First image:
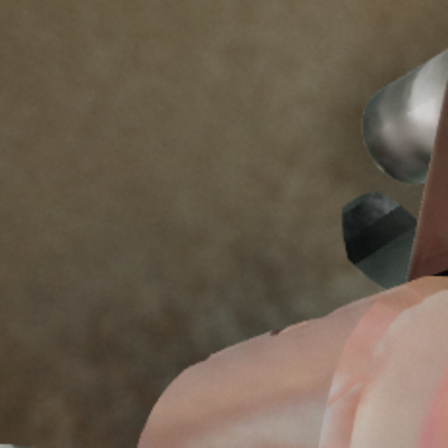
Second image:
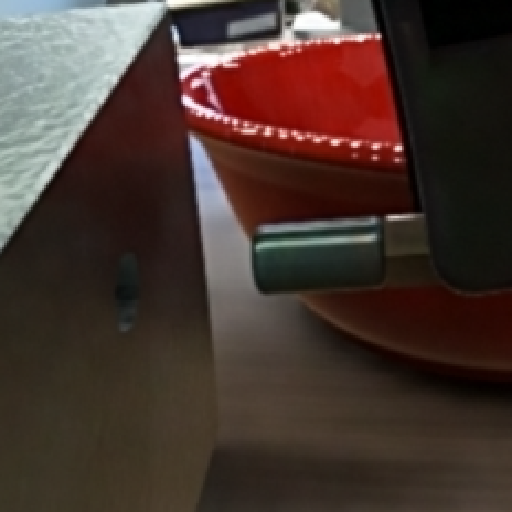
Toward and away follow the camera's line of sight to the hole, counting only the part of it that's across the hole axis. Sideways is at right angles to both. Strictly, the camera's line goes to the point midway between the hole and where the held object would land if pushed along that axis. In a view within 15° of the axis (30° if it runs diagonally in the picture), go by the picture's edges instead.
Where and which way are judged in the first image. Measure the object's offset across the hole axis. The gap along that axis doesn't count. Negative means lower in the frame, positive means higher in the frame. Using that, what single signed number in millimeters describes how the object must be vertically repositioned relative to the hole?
-5 mm

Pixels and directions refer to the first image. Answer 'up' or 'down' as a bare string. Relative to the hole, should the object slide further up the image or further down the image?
down

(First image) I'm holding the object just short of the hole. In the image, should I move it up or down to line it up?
down

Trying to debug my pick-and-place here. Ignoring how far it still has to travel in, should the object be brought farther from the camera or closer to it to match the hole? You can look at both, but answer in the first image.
Farther

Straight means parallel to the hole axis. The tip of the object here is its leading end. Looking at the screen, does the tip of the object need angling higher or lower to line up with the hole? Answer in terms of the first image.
Lower

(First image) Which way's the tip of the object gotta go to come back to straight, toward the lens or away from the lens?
Toward
